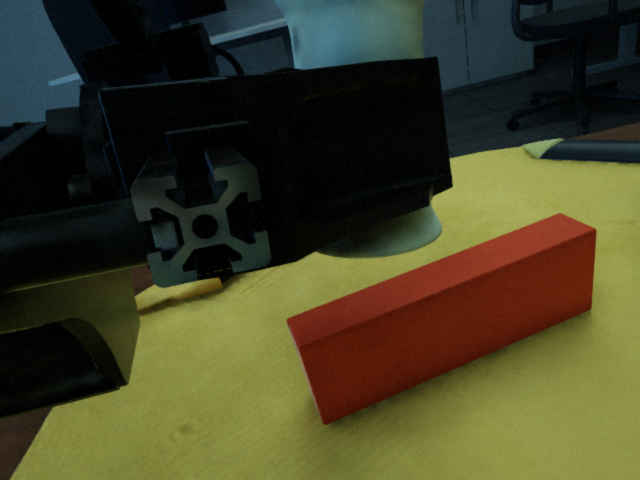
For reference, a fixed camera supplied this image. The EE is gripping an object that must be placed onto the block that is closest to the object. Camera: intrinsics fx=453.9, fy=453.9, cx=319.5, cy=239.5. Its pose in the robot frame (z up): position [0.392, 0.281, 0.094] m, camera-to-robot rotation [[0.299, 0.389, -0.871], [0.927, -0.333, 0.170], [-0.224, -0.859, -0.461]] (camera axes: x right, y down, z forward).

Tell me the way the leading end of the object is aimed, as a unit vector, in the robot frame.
[0.12, -0.15, -0.98]

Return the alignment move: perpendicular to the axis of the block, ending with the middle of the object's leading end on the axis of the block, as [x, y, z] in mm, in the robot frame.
[-9.1, 20.7, 0.0]

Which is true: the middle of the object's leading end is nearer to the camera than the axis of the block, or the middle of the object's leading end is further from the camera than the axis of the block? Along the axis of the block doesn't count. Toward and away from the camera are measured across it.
nearer

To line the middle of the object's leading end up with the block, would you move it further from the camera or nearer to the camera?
further

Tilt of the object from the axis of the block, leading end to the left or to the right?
left

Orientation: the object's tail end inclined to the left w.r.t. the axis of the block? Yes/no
no

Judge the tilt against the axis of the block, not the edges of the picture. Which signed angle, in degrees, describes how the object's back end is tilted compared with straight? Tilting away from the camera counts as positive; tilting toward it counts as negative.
+10°

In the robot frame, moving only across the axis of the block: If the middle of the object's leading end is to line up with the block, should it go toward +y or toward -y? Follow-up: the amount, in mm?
+y, 21 mm

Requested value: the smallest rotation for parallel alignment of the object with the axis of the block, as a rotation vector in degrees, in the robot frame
[9, 7, 0]

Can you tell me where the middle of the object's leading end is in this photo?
(372, 235)

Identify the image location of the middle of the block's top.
(443, 272)

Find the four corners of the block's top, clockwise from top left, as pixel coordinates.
(284, 317), (560, 211), (598, 228), (297, 348)

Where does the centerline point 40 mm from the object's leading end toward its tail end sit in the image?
(356, 37)

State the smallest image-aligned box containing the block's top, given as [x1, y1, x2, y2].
[284, 211, 598, 348]

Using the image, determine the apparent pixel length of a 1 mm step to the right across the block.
3.8

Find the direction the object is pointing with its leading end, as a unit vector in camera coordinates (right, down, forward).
[0.11, 0.94, 0.32]

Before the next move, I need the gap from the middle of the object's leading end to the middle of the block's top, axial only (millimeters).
24 mm

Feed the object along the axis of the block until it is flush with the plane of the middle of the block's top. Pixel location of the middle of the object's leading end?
(388, 318)

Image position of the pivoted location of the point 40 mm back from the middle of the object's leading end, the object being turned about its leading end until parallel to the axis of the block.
(333, 41)

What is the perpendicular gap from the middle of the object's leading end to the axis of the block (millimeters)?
23 mm
